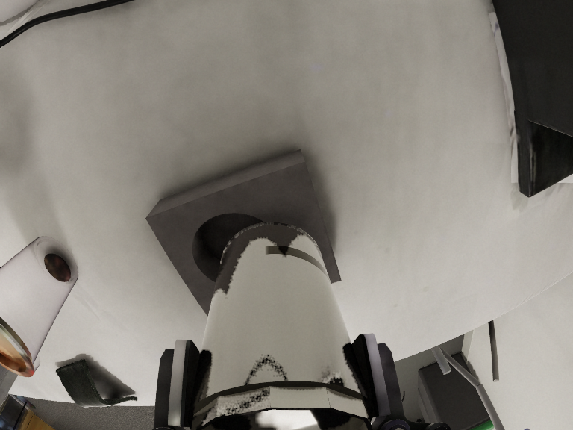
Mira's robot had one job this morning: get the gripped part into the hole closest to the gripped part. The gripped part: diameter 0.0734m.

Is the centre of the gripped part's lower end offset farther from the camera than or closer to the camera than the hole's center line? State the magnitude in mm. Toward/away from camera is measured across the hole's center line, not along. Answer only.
Closer, 9.7 mm
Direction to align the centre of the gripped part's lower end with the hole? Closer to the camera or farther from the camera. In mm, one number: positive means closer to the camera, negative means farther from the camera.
-9.7
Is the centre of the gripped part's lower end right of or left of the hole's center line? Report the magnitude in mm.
Right, 27.5 mm
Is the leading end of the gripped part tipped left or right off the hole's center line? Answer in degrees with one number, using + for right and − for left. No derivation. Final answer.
0
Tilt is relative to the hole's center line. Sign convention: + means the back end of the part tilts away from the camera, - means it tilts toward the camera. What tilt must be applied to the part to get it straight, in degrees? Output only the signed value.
+5
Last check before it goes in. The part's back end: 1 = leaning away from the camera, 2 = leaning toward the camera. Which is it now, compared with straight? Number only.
2
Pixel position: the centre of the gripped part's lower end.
(271, 268)
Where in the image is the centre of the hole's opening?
(236, 254)
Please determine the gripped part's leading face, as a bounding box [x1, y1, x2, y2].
[220, 221, 322, 308]
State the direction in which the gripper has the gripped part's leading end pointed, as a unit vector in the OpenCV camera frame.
[-0.07, -0.37, 0.93]
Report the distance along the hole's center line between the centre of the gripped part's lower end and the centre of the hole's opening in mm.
28.9 mm
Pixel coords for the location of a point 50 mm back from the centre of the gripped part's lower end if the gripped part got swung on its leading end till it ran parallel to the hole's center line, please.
(272, 320)
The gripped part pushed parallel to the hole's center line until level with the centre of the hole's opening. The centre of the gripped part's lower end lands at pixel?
(271, 246)
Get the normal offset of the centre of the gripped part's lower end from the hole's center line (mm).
29.2 mm
